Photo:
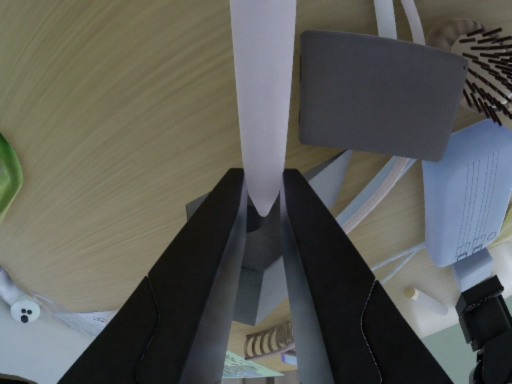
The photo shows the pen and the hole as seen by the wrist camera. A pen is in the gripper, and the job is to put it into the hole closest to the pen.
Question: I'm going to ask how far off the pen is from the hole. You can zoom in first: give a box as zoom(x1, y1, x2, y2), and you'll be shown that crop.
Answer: zoom(180, 80, 350, 250)
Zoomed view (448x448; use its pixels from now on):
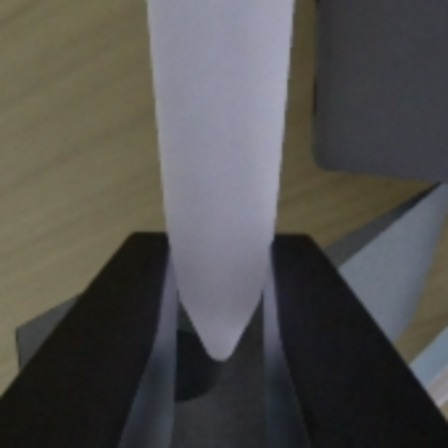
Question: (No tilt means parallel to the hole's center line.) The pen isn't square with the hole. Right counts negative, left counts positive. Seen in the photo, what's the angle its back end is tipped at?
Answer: 4°
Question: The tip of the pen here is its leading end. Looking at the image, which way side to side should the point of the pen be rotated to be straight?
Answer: Left
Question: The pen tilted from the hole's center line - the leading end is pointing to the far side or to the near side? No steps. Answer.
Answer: Far side
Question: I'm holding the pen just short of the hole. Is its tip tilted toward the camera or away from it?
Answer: Away from the camera.
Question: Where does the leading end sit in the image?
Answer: (219, 349)
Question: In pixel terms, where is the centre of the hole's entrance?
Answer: (170, 363)
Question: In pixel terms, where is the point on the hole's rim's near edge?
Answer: (166, 402)
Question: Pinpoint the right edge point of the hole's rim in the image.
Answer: (222, 367)
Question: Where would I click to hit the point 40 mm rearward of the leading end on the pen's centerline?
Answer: (221, 65)
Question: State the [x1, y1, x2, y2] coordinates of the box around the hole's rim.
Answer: [119, 329, 221, 401]
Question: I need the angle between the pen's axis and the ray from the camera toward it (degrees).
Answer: 31°
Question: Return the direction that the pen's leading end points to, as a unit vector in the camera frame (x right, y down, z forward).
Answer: [0.02, 0.58, 0.81]
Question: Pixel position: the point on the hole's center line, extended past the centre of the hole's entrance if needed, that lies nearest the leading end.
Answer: (171, 350)
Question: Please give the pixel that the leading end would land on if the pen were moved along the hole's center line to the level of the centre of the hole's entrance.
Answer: (218, 362)
